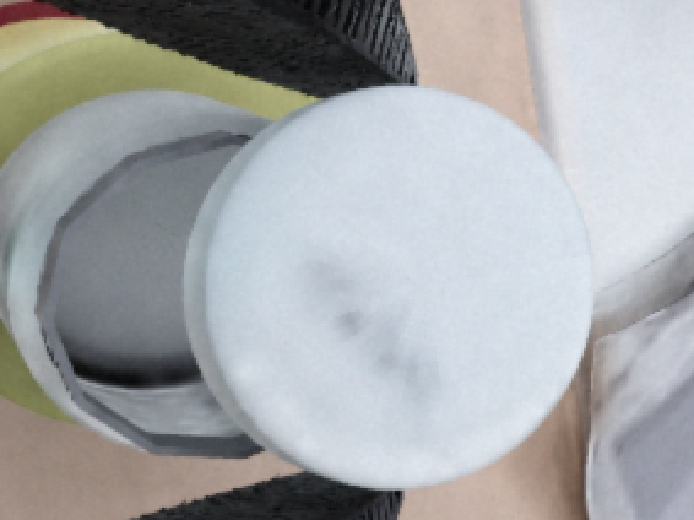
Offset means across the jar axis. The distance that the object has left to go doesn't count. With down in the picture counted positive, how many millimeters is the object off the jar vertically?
-4.5 mm
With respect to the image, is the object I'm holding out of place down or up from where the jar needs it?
up
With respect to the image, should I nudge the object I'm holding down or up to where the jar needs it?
down
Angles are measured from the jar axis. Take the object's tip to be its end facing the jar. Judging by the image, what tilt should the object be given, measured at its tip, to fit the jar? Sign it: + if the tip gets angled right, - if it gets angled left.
3.0°
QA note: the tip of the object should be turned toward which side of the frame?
Right
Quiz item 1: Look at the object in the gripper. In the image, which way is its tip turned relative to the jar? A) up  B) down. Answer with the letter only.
B
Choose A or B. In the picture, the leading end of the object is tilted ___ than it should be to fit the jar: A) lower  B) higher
A
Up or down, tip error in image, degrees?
Down 11.5°
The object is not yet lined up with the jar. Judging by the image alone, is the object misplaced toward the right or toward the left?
Toward the right
